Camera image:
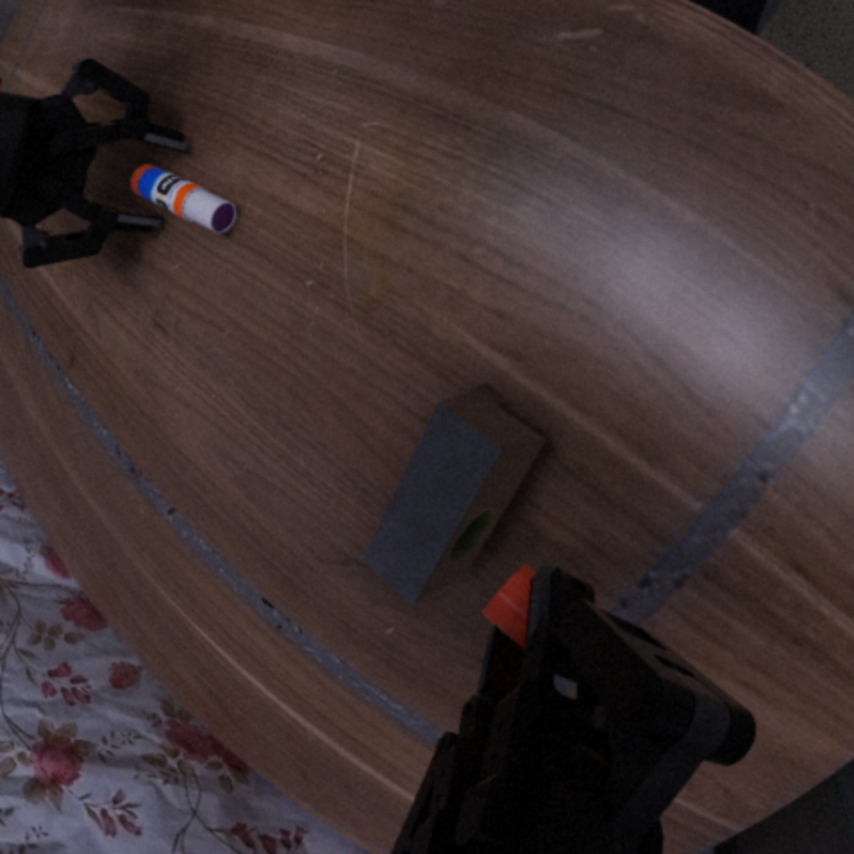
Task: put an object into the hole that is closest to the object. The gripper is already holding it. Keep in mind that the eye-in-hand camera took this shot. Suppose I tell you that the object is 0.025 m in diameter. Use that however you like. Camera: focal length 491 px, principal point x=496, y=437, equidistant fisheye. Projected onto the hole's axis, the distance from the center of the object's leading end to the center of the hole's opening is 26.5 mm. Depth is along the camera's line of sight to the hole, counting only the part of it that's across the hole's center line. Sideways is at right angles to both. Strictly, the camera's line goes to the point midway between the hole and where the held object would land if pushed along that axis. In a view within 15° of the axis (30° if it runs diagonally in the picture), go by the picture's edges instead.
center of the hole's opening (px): x=471, y=536
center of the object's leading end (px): x=504, y=588
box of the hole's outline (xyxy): [449, 510, 492, 560]
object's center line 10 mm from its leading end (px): x=524, y=606
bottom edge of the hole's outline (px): x=451, y=560
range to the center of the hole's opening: 20.5 cm
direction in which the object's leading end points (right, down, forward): [-0.74, -0.60, 0.31]
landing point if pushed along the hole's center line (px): x=452, y=546
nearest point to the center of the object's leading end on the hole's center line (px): x=520, y=575

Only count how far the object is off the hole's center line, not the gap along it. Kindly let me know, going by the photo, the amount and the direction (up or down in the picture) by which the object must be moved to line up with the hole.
Up, 8.1 mm

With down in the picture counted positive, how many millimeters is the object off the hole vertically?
8.1 mm

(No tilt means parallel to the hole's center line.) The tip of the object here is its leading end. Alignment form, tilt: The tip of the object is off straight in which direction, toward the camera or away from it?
The tip is off straight by 3.3° toward the camera.

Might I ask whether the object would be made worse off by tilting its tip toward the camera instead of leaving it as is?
Yes

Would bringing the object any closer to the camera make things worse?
Yes
